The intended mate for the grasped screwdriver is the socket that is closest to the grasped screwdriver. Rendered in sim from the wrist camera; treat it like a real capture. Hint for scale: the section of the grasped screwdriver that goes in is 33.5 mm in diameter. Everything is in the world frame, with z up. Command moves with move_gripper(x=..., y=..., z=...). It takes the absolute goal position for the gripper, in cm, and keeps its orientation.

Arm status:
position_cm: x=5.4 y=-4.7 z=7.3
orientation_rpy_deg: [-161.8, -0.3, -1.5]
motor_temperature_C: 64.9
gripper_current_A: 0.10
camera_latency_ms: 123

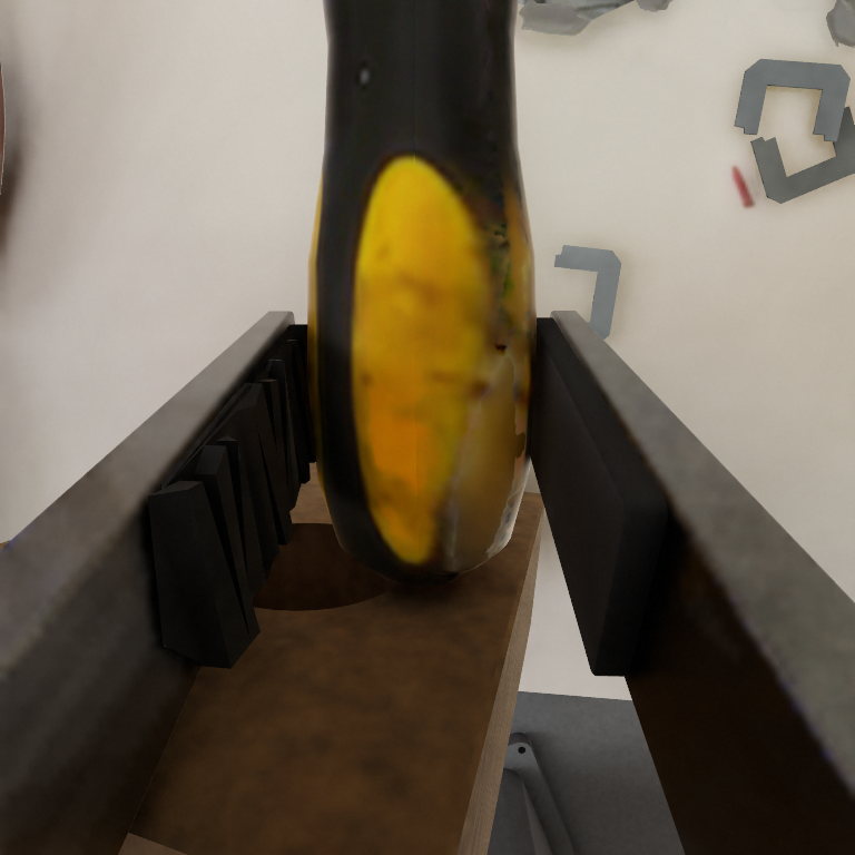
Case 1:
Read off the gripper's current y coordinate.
-4.7

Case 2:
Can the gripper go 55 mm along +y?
move_gripper(x=5.4, y=0.8, z=7.3)

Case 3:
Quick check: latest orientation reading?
[-161.8, -0.3, -1.5]
